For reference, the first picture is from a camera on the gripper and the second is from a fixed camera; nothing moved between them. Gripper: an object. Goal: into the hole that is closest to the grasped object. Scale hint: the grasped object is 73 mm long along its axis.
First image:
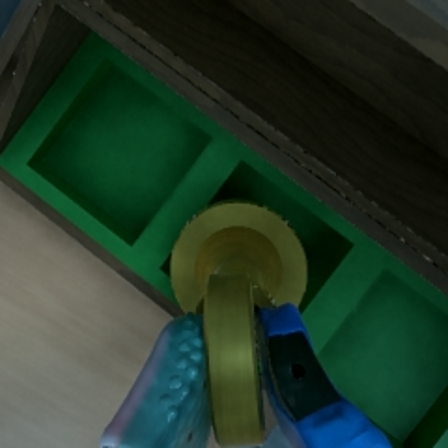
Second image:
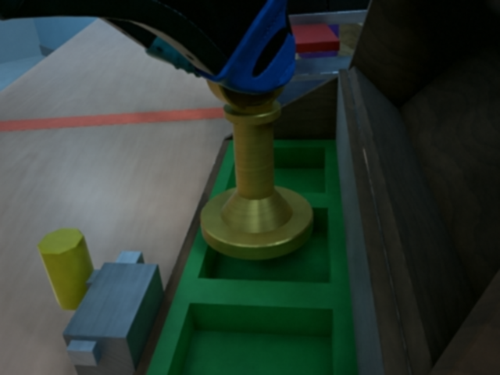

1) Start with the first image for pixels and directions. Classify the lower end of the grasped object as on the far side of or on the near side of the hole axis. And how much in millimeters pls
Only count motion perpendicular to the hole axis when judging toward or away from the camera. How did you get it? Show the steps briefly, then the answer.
The first image: leading end at [238, 265], hole at [255, 256]
The second image: leading end at [257, 225], hole at [268, 239]
Let g be the gap along the axis, d the offset away from the first image's camera, and s the offset to the right in the first image
s ≈ -5.4 mm
In the first image it looks 2.0 mm out along the axis: 0.27 g + 0.96 d + 0.06 s = 2.0
In the second image it looks 5.2 mm out along the axis: 0.8 g - 0.33 d - 0.51 s = 5.2
Solving: g = 3.6 mm, d = 1.4 mm
Final answer: Far side, 1.4 mm

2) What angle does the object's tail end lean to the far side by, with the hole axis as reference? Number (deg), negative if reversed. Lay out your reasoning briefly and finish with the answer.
If it were straight, the object would be seen about 16° from end-on
It's seen about 15° from end-on
Its tail end leans 16 - 15 = 1° to the near side, so its leading end points to the far side
Final answer: -1

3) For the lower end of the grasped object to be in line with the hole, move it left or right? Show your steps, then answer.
Leading end at [238, 265], hole at [255, 256]
Gap along the axis ≈ 3.7 mm
Pushed straight in, it lands at [238, 261]
Its miss has a component of 17.4 px left
Scale that way ≈ 3.24 px/mm
Offset = 17.4 / 3.24 = 5.4 mm
Final answer: Right

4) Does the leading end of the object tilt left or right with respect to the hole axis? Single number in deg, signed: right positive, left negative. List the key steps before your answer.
Leading end at [238, 265]
50 mm back along its center line: [236, 333]
If it were straight, that would be at [236, 338]
The difference has a component of 0.6 px left
At about 5.0 px/mm, that's 0.6 / 5.0 = 0.1 mm
Its tail end leans asin(0.1 / 50) = 0° that way
Final answer: 0
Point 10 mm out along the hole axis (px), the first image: [256, 266]
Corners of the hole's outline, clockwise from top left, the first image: [241, 158], [355, 244], [270, 356], [158, 268]
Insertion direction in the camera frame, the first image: [0.07, 0.02, 1.00]
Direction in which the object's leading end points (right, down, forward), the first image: [0.08, 0.04, 1.00]
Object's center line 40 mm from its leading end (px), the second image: [252, 122]
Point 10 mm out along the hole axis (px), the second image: [267, 216]
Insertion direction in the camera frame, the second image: [0.06, 0.86, 0.51]
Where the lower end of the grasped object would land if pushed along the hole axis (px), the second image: [257, 233]

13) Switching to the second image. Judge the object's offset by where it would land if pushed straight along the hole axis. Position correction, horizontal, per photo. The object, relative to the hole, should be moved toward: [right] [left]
Right

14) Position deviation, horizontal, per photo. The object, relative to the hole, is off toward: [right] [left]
Left
